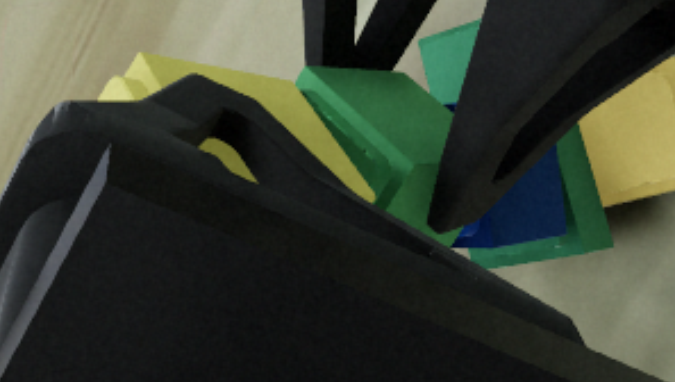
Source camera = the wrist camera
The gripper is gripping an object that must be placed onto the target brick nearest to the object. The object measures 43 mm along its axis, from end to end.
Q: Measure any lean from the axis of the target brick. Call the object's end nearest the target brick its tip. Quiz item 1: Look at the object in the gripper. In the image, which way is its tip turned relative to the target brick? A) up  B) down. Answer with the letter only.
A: B

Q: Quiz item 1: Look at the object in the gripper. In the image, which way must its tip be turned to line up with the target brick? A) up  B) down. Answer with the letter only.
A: A

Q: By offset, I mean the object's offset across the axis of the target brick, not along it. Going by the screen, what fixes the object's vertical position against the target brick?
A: Bring it higher

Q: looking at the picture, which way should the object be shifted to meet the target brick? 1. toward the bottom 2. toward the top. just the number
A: 2

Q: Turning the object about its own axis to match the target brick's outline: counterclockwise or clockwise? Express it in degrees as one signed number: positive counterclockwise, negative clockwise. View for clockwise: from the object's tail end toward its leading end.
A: +5

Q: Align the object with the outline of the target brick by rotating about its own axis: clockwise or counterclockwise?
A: Counterclockwise

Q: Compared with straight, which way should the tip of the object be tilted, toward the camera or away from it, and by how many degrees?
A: Away from the camera, 7°

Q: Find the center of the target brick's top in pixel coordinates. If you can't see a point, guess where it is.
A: [303, 177]

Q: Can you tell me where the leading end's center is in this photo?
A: [290, 196]

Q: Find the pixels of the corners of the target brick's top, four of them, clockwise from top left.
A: [292, 80], [383, 167], [314, 279], [231, 186]

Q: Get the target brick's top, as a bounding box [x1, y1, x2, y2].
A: [231, 80, 383, 279]

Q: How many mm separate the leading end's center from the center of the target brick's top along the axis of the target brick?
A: 3.5 mm

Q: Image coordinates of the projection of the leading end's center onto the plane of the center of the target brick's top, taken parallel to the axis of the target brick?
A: [301, 195]

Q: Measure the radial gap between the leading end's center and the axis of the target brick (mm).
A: 3.4 mm
